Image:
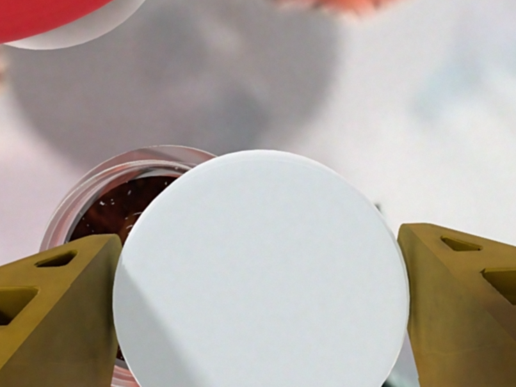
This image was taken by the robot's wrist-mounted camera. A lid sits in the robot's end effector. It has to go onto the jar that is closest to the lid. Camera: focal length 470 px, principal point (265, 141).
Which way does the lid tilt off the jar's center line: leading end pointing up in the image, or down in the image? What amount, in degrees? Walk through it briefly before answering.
Leading end at (261, 284)
10 mm back along its center line: (261, 302)
If it were straight, that would be at (262, 289)
The difference has a component of 13.0 px down in the image
At about 5.54 px/mm, that's 13.0 / 5.54 = 2.3 mm
Its rear end leans asin(2.3 / 10) = 13° that way, so its leading end points up in the image
Final answer: 13 degrees up

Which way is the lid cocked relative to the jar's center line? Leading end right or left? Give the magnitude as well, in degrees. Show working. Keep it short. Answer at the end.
Leading end at (261, 284)
10 mm back along its center line: (261, 302)
If it were straight, that would be at (262, 289)
The difference has a component of 0.5 px left
At about 5.3 px/mm, that's 0.5 / 5.3 = 0.1 mm
Its rear end leans asin(0.1 / 10) = 1° that way, so its leading end points right
Final answer: 1 degree right

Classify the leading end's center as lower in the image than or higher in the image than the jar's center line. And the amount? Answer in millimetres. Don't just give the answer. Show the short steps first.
Leading end at (261, 284), jar at (145, 269)
Gap along the axis ≈ 9.6 mm
Pushed straight on, it lands at (260, 280)
Its miss has a component of 11.5 px down in the image
Scale that way ≈ 4.52 px/mm
Offset = 11.5 / 4.52 = 2.5 mm
Final answer: 2.5 mm lower

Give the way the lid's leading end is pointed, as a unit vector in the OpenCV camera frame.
[-0.02, -0.03, 1.00]
